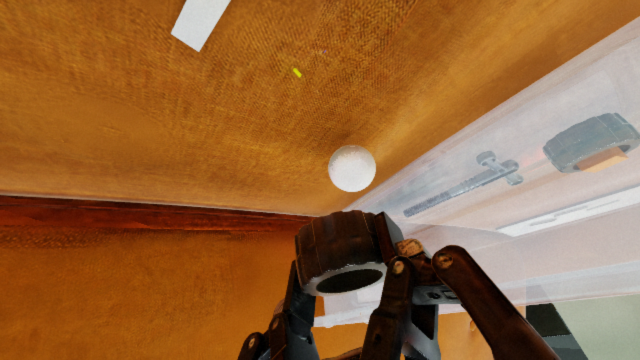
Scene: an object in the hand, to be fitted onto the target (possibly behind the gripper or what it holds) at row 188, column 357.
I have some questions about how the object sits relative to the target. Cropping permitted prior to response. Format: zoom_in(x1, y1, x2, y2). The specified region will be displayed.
zoom_in(220, 150, 400, 330)
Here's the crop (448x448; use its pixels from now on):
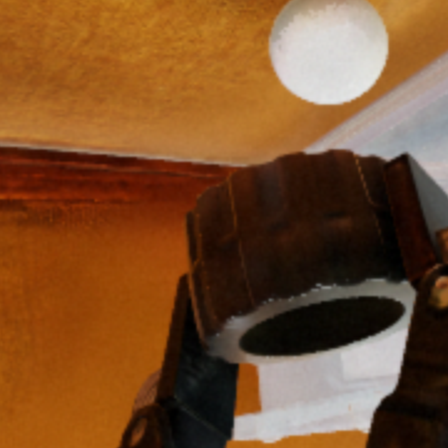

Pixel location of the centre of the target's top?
[343, 94]

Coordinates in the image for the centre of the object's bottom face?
[294, 209]

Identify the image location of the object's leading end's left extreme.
[188, 238]

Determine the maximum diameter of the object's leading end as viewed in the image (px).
224

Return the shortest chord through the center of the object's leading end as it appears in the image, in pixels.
103

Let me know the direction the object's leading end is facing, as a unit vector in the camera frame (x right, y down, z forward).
[-0.16, -0.75, 0.64]

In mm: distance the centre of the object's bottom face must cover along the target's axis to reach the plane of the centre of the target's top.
29.8 mm

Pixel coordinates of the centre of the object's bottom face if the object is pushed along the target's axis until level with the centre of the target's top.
[271, 115]

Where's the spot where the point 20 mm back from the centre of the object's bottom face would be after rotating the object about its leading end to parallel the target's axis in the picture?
[312, 284]

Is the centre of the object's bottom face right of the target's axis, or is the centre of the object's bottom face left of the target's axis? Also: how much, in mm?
22.2 mm left

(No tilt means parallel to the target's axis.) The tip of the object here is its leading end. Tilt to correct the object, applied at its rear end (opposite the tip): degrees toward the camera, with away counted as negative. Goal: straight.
-8°

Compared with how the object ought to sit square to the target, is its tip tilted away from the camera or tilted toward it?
Away from the camera

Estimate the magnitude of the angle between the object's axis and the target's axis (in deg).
8
